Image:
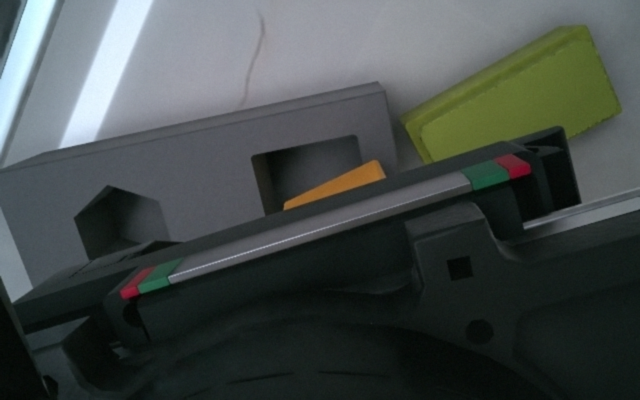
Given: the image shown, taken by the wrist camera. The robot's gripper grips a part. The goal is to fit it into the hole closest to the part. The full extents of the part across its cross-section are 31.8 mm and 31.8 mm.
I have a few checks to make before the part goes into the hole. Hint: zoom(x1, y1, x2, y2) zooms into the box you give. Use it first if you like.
zoom(180, 0, 560, 380)
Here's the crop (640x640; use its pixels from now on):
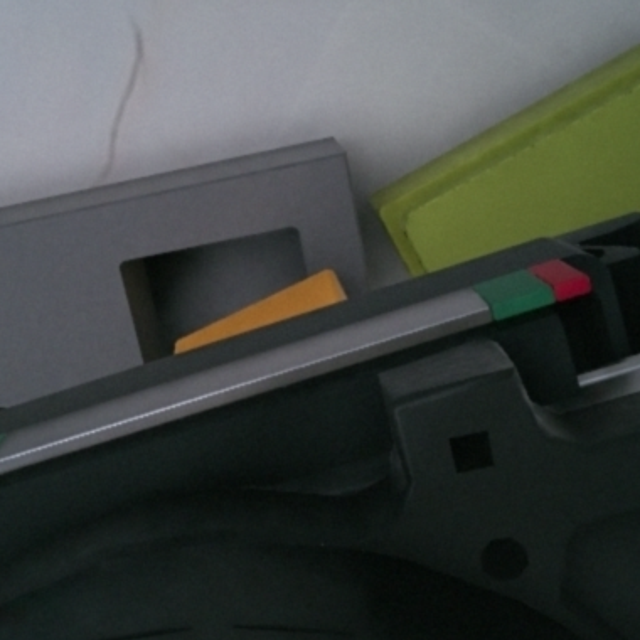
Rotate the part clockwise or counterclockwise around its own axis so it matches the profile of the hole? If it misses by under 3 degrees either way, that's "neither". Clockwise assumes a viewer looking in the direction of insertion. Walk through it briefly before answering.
Across its leading end, its midline runs from (214, 410) to (368, 339)
Matched to the hole, that would run from (206, 391) to (374, 359)
So it's rolled about 15° counterclockwise
Final answer: clockwise
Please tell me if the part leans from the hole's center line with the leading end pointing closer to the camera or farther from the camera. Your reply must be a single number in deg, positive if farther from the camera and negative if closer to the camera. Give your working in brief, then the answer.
Leading end at (289, 375)
10 mm back along its center line: (292, 400)
If it were straight, that would be at (291, 394)
The difference has a component of 6.1 px farther from the camera
At about 5.35 px/mm, that's 6.1 / 5.35 = 1.1 mm
Its tail end leans asin(1.1 / 10) = 6° that way, so its leading end points closer to the camera
Final answer: -6
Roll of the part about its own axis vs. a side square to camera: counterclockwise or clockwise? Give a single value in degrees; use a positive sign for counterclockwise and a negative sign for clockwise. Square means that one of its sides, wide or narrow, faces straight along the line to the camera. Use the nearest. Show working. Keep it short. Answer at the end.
Across its leading end, its midline runs from (214, 410) to (368, 339)
Square to the camera, that would run from (205, 385) to (375, 366)
So it's rolled about 20° counterclockwise
Final answer: 20
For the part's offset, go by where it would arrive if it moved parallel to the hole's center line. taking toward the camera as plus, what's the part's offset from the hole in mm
-7.0 mm
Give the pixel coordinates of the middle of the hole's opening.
(226, 330)
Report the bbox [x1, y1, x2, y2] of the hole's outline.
[117, 225, 331, 428]
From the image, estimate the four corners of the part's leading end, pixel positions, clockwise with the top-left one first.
(173, 341), (331, 266), (402, 408), (252, 474)
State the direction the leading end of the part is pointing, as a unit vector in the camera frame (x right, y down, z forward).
[0.01, -0.40, 0.92]
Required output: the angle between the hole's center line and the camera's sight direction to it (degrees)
17
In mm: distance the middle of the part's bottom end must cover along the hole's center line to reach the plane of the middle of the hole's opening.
4.4 mm
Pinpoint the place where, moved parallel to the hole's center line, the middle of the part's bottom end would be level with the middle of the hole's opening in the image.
(289, 368)
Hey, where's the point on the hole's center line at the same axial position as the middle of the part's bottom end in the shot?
(225, 337)
